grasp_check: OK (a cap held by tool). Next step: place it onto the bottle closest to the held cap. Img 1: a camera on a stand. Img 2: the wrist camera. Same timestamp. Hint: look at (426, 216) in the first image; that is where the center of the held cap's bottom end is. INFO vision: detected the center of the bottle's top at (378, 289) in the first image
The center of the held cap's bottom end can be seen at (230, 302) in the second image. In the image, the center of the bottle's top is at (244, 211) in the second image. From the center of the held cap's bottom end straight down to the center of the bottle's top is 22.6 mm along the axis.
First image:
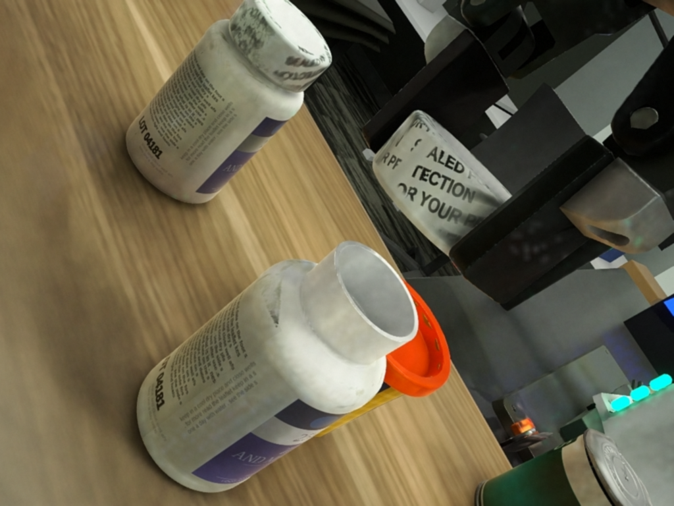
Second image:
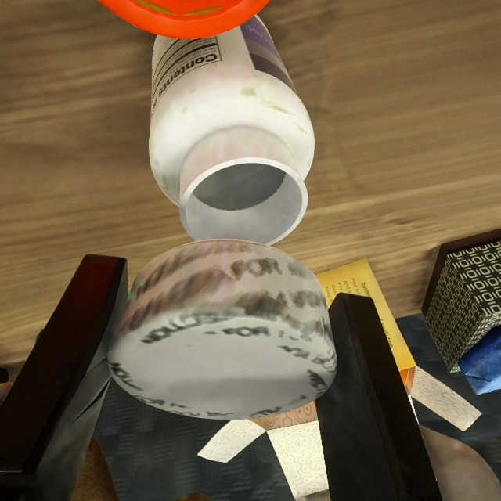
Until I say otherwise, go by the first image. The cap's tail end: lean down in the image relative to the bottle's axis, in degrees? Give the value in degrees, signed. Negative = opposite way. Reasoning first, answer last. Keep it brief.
Leading end at (426, 216)
10 mm back along its center line: (455, 187)
If it were straight, that would be at (457, 191)
The difference has a component of 4.8 px up in the image
At about 4.19 px/mm, that's 4.8 / 4.19 = 1.1 mm
Its tail end leans asin(1.1 / 10) = 6° that way, so its leading end points down in the image
Final answer: -6
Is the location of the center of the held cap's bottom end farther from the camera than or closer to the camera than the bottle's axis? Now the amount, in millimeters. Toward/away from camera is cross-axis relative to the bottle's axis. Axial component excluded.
closer, 0.1 mm
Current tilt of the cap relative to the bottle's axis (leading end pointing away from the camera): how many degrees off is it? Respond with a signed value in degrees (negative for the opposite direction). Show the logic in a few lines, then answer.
If it were straight, the cap would be seen about 71° from end-on
It's seen about 80° from end-on
Its tail end leans 80 - 71 = 9° farther from the camera, so its leading end points closer to the camera
Final answer: -9
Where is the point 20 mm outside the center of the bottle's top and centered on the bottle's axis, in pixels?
(436, 246)
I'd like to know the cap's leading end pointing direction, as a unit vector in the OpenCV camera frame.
[-0.67, 0.68, 0.31]
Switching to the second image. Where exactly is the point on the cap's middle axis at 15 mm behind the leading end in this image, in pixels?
(225, 370)
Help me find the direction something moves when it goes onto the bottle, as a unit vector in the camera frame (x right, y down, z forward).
[-0.16, -0.76, 0.63]
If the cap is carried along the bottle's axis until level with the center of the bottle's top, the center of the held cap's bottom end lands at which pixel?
(219, 223)
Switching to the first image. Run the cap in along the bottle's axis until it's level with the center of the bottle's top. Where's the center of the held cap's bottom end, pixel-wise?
(361, 267)
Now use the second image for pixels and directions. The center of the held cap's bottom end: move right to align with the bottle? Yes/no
yes
